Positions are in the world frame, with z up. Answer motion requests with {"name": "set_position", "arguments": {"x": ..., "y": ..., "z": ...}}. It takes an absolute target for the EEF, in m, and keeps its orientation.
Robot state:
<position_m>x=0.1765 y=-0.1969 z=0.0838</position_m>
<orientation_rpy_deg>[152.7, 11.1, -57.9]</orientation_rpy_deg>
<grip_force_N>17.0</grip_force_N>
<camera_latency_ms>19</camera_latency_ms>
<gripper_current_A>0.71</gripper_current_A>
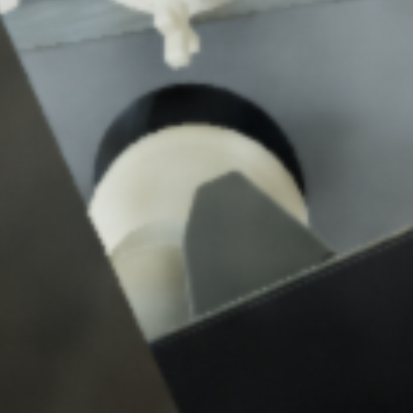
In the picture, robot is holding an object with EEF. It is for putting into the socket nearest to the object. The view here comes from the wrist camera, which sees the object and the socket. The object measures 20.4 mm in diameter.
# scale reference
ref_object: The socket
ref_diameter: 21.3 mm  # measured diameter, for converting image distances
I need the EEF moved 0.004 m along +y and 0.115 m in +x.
{"name": "set_position", "arguments": {"x": 0.2915, "y": -0.1929, "z": 0.0838}}
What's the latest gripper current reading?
0.71 A
